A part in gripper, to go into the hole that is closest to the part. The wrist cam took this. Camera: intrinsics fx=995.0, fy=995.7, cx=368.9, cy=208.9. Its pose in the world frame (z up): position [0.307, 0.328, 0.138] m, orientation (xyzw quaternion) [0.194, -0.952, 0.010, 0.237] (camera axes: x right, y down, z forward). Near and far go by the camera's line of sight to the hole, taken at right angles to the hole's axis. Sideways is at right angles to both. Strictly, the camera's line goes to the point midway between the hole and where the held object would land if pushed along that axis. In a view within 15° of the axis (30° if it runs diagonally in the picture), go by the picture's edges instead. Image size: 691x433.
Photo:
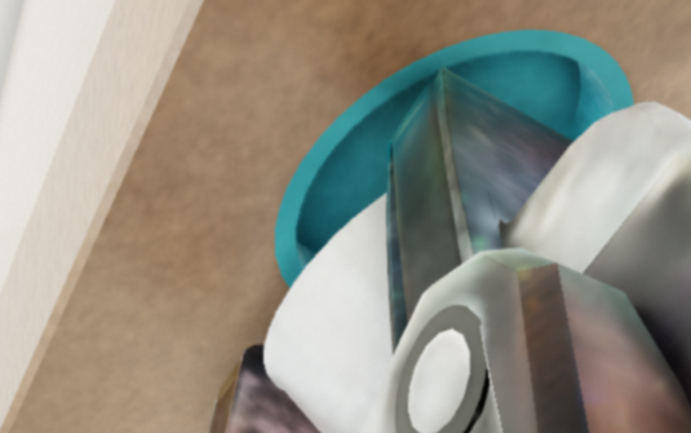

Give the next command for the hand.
Swing the part's tail end 13° to the left and 11° toward the viewer, pivoting on its leading end. Move the part 0.009 m to the right. Then guide it straight in.
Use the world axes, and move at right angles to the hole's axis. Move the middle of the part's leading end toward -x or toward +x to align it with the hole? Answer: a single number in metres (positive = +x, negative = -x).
-0.005
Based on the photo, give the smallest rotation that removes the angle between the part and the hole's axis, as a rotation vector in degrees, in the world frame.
[-5, 12, -11]
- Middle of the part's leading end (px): [388, 277]
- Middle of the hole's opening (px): [459, 194]
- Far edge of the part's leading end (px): [415, 324]
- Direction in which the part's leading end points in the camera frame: [-0.61, -0.66, 0.44]
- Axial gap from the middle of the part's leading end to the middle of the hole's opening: 0.004 m
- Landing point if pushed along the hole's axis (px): [371, 242]
